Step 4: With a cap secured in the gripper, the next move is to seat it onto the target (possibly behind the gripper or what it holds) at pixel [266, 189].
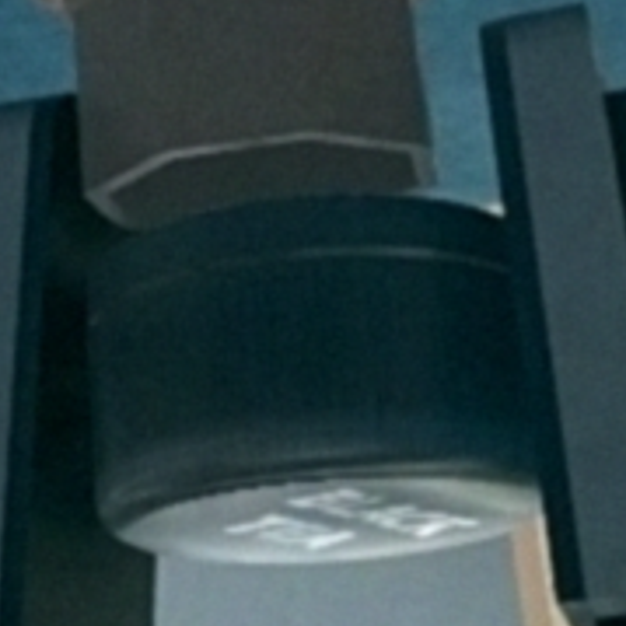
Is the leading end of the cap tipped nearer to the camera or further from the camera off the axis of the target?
Further
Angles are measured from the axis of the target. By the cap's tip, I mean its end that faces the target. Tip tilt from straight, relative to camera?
6° away from the camera.
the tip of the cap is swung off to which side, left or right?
right
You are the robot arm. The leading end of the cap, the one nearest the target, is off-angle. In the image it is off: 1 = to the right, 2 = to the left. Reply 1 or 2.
1
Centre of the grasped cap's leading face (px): (313, 275)
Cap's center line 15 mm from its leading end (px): (330, 502)
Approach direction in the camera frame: [-0.09, -0.94, 0.34]
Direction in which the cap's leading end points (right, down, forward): [-0.05, -0.90, 0.44]
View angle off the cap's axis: 71°
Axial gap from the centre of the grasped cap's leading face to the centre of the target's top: 6 mm
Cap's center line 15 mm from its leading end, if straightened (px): (338, 506)
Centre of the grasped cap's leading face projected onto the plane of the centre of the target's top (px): (303, 186)
